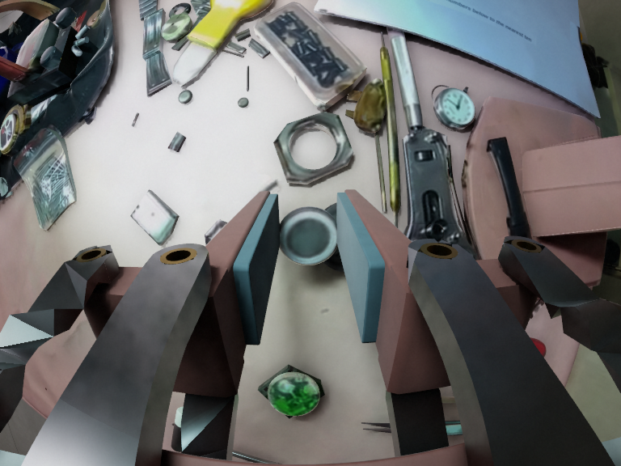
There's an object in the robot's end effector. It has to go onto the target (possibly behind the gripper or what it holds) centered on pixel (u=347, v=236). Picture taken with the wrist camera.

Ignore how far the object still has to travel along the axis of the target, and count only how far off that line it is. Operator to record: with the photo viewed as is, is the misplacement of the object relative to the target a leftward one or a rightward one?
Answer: Leftward
